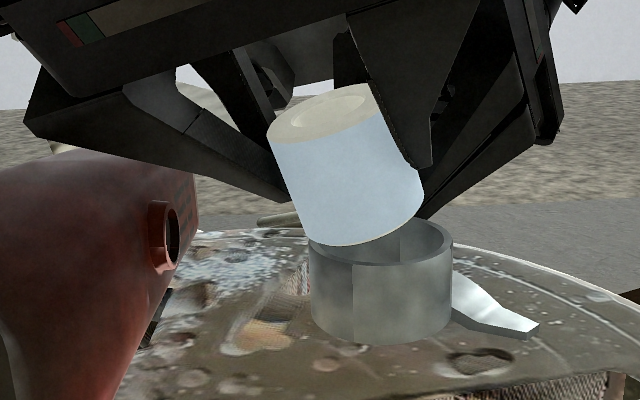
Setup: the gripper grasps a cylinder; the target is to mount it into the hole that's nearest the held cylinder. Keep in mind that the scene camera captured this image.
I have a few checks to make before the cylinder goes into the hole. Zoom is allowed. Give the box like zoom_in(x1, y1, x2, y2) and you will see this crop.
zoom_in(230, 10, 530, 310)
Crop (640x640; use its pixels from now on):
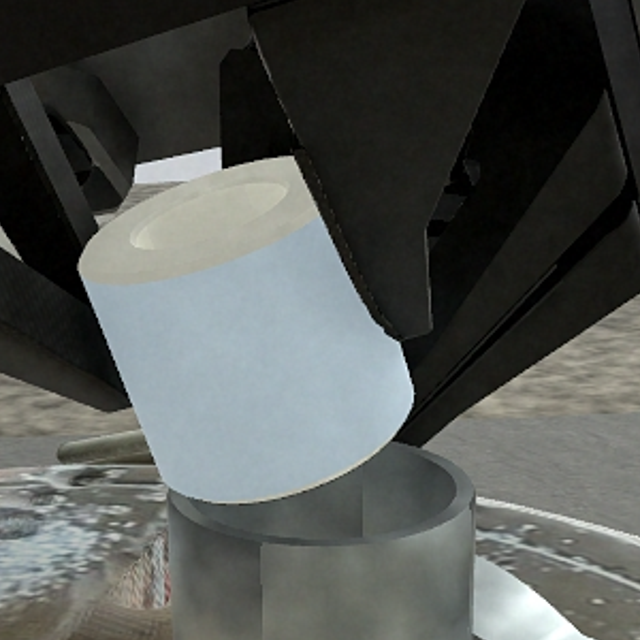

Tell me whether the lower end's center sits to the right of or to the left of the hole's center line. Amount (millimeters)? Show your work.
Lower end at (287, 436), hole at (319, 485)
Gap along the axis ≈ 6.0 mm
Pushed straight in, it lands at (288, 479)
Its miss has a component of 31.4 px to the left
Scale that way ≈ 7.67 px/mm
Offset = 31.4 / 7.67 = 4.1 mm
=> Left, 4.1 mm

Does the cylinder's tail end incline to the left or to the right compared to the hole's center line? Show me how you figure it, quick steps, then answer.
Lower end at (287, 436)
30 mm back along its center line: (214, 227)
If it were straight, that would be at (284, 207)
The difference has a component of 69.1 px to the left
At about 8.16 px/mm, that's 69.1 / 8.16 = 8.5 mm
Its tail end leans asin(8.5 / 30) = 16° that way, so its lower end points to the right
=> Left

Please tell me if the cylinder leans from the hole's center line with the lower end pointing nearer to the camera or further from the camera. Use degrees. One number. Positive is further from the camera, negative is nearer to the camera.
8

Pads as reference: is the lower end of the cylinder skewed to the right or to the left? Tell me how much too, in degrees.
0°

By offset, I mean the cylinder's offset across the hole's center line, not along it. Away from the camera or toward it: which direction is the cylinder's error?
Away from the camera.

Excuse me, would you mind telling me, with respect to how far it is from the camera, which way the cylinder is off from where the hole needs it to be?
Too far from the camera

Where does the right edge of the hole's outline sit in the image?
(456, 484)

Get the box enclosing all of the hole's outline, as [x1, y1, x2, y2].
[185, 439, 456, 538]

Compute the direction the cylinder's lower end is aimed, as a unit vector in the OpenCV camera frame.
[0.33, 0.86, 0.40]

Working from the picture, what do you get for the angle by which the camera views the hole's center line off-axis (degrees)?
69°
